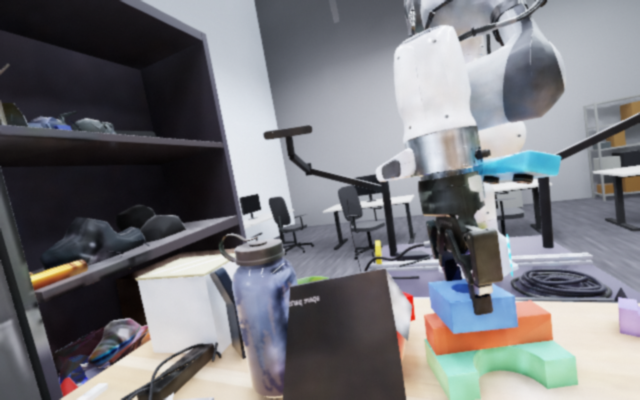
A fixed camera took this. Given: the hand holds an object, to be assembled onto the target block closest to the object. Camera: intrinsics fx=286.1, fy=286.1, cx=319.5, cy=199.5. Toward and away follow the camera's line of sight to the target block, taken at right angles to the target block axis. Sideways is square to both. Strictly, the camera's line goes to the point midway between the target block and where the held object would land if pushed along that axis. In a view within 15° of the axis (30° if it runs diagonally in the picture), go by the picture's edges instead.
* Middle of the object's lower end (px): (470, 316)
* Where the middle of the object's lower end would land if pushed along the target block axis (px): (470, 320)
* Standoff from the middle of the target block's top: 5.0 mm
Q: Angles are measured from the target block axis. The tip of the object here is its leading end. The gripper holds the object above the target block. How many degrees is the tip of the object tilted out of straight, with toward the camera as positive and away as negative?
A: +5°
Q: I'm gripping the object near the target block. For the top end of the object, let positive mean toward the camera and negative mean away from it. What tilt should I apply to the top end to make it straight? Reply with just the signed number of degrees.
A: 5
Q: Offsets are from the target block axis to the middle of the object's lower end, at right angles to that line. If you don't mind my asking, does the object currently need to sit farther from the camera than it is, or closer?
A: farther
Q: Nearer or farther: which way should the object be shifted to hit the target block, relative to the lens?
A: Farther
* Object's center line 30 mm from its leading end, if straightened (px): (467, 294)
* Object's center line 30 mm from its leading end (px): (467, 294)
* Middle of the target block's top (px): (483, 313)
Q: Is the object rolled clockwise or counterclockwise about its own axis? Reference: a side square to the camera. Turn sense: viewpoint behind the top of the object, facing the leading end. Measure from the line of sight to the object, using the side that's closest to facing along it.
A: Counterclockwise
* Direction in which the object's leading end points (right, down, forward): [0.12, 0.99, 0.02]
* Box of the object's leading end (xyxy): [430, 302, 518, 334]
